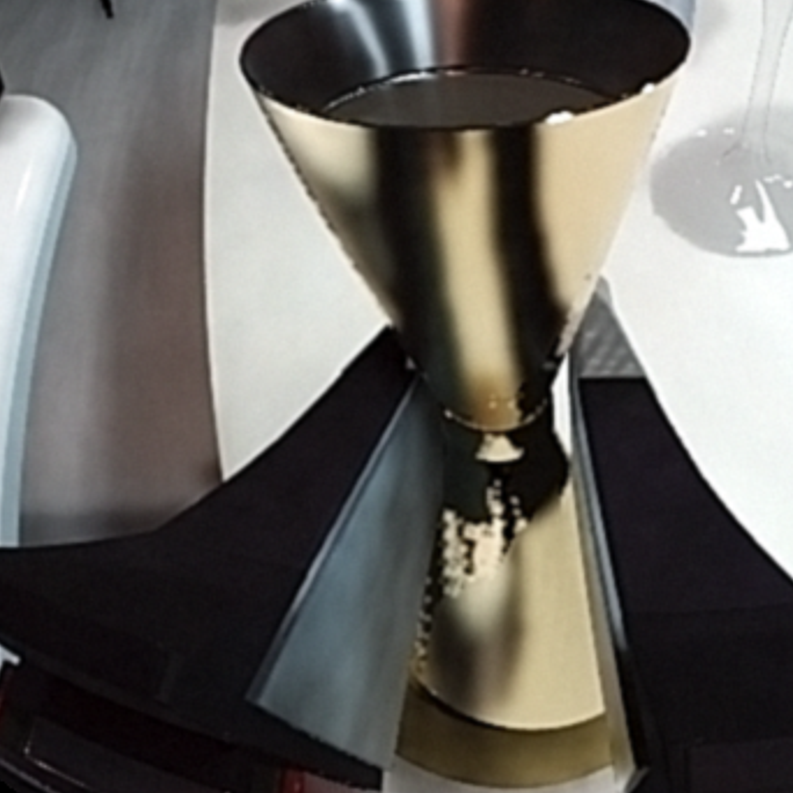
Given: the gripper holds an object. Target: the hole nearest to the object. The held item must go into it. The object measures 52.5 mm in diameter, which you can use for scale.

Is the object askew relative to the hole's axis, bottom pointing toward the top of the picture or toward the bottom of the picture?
Down
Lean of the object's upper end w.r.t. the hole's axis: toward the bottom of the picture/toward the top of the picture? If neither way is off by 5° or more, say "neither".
Up
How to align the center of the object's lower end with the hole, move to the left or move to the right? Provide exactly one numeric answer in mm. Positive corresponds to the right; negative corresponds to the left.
-6
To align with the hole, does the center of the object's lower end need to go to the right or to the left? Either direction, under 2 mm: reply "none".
Left
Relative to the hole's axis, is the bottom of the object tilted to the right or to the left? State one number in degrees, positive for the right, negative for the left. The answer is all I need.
1.9
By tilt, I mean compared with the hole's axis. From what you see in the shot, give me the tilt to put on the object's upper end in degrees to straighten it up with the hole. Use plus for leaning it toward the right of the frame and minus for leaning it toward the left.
1.9°
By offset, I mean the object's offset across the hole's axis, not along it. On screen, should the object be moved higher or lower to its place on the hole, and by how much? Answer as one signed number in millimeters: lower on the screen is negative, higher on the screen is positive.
+1 mm
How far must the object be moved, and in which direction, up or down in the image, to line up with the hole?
1 mm up
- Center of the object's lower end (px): x=529, y=615
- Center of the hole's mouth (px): x=503, y=620
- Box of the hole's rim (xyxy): [381, 518, 627, 728]
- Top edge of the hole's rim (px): x=512, y=519
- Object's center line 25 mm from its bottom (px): x=519, y=563
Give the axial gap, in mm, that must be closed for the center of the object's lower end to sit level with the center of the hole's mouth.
Hard to tell from nearly end-on: probably 11 to 29 mm. A side view would help.
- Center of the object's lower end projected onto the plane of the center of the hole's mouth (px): x=532, y=628
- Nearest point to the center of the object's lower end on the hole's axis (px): x=497, y=607
